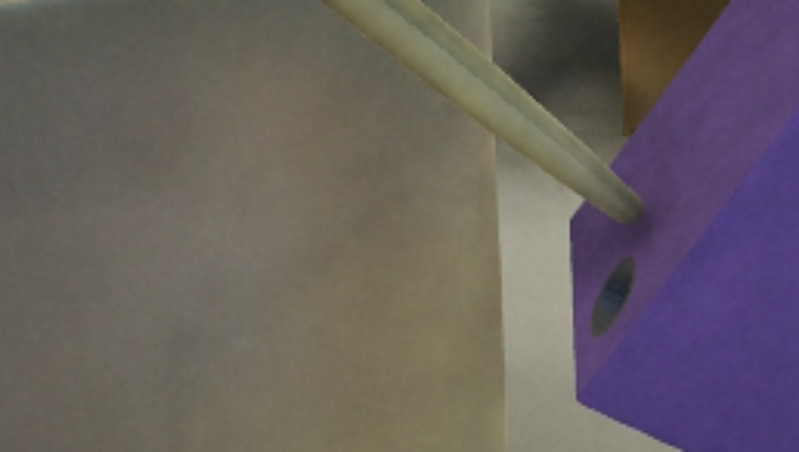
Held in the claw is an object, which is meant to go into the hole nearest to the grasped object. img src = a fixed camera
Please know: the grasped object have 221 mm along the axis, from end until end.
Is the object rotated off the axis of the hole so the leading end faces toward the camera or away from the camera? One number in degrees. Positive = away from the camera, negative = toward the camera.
1.0

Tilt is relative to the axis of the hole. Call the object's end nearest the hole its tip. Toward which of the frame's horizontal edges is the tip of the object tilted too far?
Toward the bottom edge

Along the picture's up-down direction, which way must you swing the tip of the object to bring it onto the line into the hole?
Upward

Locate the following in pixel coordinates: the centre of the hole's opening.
(613, 296)

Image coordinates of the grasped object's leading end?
(636, 215)

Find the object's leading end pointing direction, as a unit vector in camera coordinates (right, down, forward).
[0.69, 0.61, 0.39]

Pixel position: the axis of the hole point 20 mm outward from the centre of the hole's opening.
(377, 182)

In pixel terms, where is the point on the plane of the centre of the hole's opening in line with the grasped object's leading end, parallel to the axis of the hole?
(649, 222)
